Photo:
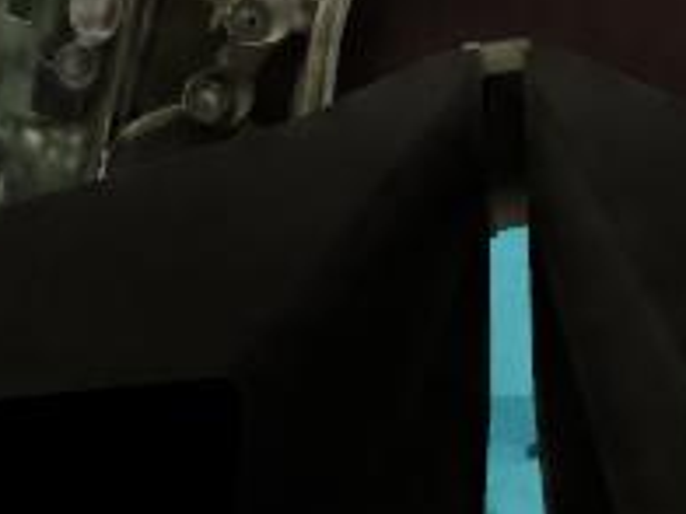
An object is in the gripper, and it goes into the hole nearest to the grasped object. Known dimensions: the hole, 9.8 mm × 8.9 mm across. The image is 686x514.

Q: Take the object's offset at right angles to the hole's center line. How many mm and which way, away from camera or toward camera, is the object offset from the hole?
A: 1.5 mm away from the camera.

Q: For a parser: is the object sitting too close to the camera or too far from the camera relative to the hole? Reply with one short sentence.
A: It is too far from the camera.

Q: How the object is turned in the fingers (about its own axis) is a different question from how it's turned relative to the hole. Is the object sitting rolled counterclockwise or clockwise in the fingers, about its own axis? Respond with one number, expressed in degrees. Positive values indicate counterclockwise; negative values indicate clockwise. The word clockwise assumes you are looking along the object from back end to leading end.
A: 12

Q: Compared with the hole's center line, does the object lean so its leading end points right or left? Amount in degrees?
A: 1° left

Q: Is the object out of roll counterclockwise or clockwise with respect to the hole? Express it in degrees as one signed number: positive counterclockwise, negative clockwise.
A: 11
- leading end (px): (507, 217)
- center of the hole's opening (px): (520, 428)
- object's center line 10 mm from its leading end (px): (504, 132)
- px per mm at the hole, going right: 9.6
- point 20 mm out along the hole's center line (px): (513, 313)
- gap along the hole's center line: 31.1 mm
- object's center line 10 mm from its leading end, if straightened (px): (502, 129)
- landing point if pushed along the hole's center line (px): (520, 416)
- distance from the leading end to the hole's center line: 1.5 mm
